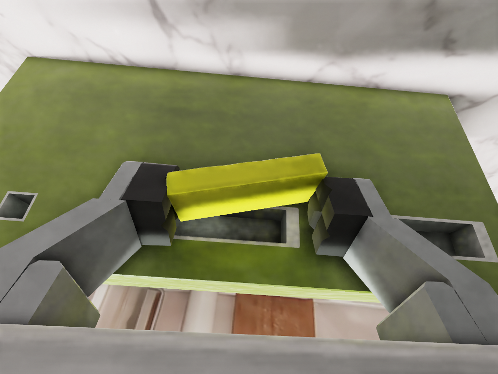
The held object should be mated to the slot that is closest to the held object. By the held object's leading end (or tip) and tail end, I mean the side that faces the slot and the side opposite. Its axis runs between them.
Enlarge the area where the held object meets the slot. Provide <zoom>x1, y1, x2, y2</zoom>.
<zoom>110, 30, 390, 310</zoom>
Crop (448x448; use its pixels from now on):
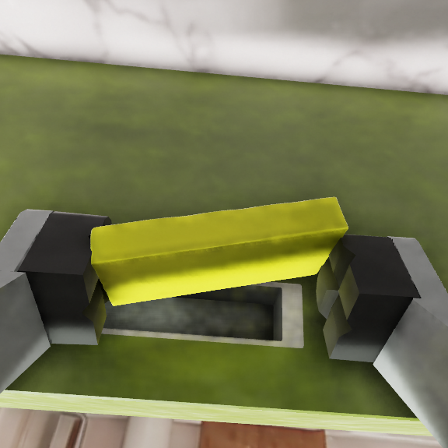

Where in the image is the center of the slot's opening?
(175, 305)

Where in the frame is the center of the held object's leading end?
(216, 274)

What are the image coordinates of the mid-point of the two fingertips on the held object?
(220, 246)

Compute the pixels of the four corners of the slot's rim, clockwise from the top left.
(72, 271), (281, 287), (282, 341), (58, 324)

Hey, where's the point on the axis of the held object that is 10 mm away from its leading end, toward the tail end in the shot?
(219, 252)

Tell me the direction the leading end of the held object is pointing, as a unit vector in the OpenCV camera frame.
[-0.07, 0.46, 0.88]

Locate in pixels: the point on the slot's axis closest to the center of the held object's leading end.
(172, 288)

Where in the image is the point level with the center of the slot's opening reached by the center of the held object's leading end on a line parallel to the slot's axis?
(214, 293)

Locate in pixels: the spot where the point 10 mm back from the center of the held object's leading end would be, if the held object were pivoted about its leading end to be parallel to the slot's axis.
(218, 252)

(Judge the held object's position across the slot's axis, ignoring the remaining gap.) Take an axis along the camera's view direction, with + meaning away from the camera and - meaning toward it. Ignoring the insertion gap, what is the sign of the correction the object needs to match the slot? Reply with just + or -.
-

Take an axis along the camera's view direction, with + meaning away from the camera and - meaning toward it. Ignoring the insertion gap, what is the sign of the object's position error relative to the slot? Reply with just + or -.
+

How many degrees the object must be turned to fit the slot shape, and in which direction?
14° clockwise

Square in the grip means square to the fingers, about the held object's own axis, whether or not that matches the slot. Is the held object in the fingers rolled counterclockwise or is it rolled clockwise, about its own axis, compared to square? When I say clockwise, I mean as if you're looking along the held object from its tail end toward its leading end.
counterclockwise

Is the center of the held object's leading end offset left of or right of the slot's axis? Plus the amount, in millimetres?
8.9 mm right

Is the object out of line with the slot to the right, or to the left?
right
